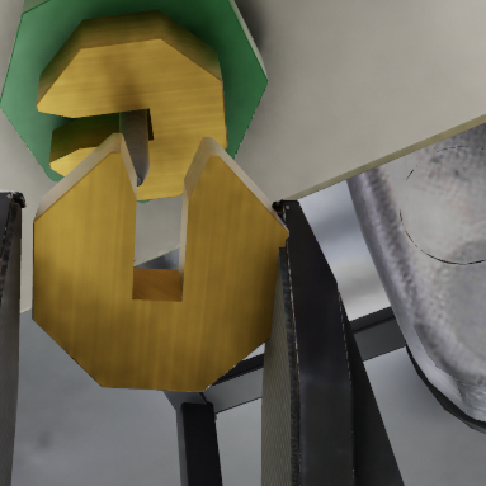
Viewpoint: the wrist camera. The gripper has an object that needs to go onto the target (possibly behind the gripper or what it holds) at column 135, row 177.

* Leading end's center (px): (156, 247)
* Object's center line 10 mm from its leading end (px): (157, 269)
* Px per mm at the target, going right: 5.6
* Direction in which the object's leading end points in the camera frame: [0.03, -0.28, 0.96]
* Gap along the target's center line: 23.5 mm
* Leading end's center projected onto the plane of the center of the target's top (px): (151, 165)
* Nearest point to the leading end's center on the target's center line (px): (137, 260)
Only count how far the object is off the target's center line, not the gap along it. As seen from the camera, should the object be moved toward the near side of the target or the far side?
far
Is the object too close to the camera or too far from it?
Too close
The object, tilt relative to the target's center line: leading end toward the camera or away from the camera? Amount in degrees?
Away, 19 degrees
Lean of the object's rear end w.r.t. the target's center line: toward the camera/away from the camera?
Toward
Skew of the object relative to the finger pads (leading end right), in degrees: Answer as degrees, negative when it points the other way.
-1
